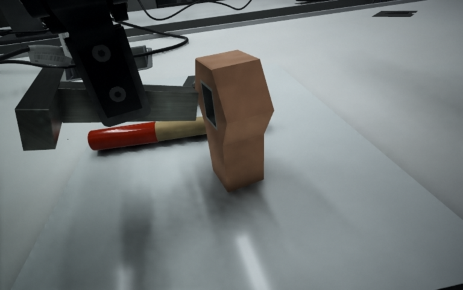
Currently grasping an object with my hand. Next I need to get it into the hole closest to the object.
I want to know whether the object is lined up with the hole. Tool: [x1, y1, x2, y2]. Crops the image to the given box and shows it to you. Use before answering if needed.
[110, 40, 220, 150]
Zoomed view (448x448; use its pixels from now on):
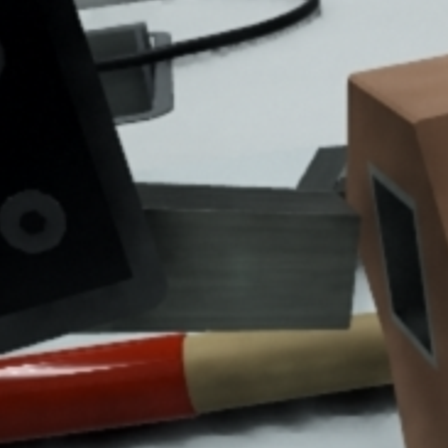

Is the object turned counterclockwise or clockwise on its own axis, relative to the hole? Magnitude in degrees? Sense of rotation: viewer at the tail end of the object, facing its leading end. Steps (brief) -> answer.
Across its leading end, its midline runs from [338, 313] to [349, 201]
Matched to the hole, that would run from [338, 313] to [349, 201]
So it's rolled about 0°
Answer: 0°

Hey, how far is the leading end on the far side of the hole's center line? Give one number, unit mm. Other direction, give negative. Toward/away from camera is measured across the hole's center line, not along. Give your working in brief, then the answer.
Leading end at [344, 259], hole at [402, 265]
Gap along the axis ≈ 5.1 mm
Pushed straight in, it lands at [381, 249]
Its miss has a component of 16.3 px away from the camera
Scale that way ≈ 1.99 px/mm
Offset = 16.3 / 1.99 = 8.2 mm
Answer: 8.2

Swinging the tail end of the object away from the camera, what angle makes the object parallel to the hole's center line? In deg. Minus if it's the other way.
6

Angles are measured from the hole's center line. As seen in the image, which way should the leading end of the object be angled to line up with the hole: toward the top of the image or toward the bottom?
top

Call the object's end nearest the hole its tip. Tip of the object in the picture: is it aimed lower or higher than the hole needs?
lower
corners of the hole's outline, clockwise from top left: [372, 174], [412, 210], [432, 357], [393, 312]
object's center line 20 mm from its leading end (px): [185, 257]
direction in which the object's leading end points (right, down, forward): [0.90, -0.06, 0.43]
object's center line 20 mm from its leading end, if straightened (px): [190, 298]
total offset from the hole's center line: 8.6 mm
